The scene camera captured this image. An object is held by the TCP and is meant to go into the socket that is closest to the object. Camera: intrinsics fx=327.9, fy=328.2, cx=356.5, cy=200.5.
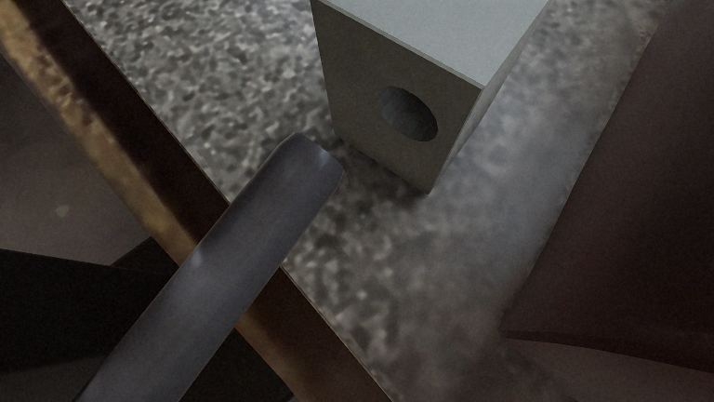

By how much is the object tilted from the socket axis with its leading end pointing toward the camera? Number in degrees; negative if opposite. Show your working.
If it were straight, the object would be seen about 74° from end-on
It's seen about 81° from end-on
Its tail end leans 81 - 74 = 7° away from the camera, so its leading end points toward the camera
Answer: 7
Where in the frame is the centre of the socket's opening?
[405, 115]
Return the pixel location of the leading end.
[319, 152]
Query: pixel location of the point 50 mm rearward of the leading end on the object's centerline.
[172, 342]
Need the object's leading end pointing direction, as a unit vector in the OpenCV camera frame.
[0.59, -0.80, 0.12]
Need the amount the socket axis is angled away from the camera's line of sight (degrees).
60°
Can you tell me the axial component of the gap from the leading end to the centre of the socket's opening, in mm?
21.5 mm
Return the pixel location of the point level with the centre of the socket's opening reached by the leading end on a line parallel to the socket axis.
[375, 86]
